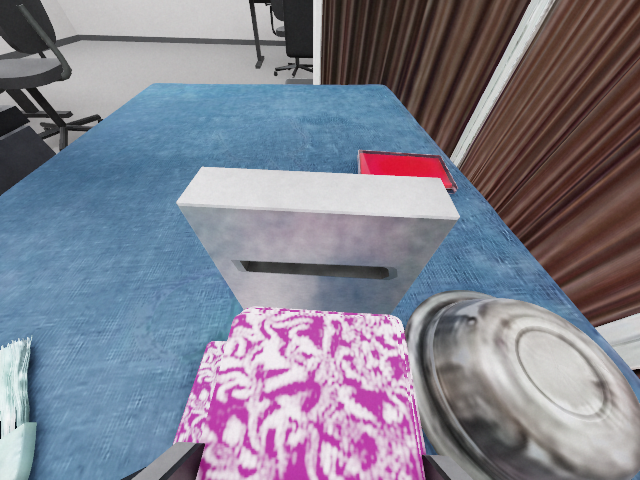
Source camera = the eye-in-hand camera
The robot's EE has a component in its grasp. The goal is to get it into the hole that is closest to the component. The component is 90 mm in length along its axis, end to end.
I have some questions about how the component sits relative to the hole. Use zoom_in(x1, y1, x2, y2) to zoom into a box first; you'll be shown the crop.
zoom_in(130, 120, 490, 480)
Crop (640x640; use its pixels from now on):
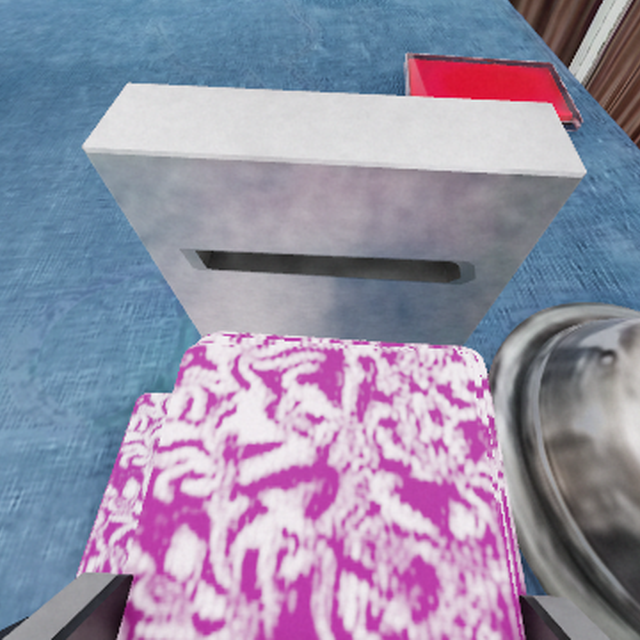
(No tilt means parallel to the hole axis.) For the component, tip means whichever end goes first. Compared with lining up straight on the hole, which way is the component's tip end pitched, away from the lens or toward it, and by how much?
Toward the lens, 2°
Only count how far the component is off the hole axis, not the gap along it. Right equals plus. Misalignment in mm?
3.4 mm
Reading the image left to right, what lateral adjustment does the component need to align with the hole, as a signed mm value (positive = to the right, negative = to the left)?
-3.4 mm
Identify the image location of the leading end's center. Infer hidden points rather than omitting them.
(339, 340)
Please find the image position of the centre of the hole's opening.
(329, 265)
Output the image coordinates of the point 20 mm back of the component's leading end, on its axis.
(334, 450)
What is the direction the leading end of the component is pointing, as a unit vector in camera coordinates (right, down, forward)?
[0.05, -0.79, 0.61]
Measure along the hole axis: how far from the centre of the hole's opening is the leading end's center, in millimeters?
18.5 mm
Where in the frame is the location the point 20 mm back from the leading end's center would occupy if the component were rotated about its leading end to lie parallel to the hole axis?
(334, 449)
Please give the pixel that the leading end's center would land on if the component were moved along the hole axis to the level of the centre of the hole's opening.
(343, 266)
